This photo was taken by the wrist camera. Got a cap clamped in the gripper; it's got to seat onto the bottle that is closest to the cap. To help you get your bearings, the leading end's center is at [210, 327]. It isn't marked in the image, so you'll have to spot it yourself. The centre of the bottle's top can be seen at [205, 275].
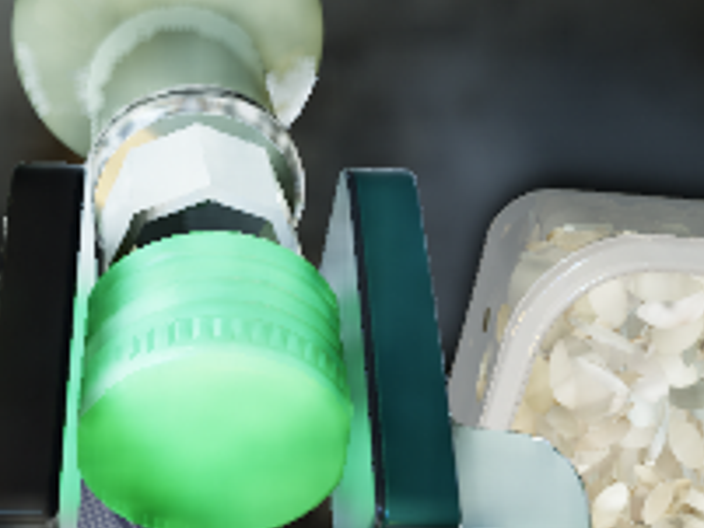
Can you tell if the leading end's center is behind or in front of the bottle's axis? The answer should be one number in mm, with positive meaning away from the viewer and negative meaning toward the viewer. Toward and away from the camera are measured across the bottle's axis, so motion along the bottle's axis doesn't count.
+2
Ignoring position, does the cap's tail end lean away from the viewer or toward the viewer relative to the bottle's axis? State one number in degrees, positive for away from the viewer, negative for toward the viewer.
+5
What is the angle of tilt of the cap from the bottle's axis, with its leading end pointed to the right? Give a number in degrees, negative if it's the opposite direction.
+4
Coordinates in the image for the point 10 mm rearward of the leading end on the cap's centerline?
[213, 400]
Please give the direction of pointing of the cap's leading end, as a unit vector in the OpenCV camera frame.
[0.04, -0.65, 0.76]
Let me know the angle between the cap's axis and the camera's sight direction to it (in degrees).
41
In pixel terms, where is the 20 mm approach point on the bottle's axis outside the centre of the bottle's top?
[224, 399]
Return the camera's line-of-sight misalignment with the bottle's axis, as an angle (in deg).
33
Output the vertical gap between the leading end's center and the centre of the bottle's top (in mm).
7
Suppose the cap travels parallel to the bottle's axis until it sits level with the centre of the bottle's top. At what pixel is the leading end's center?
[204, 290]
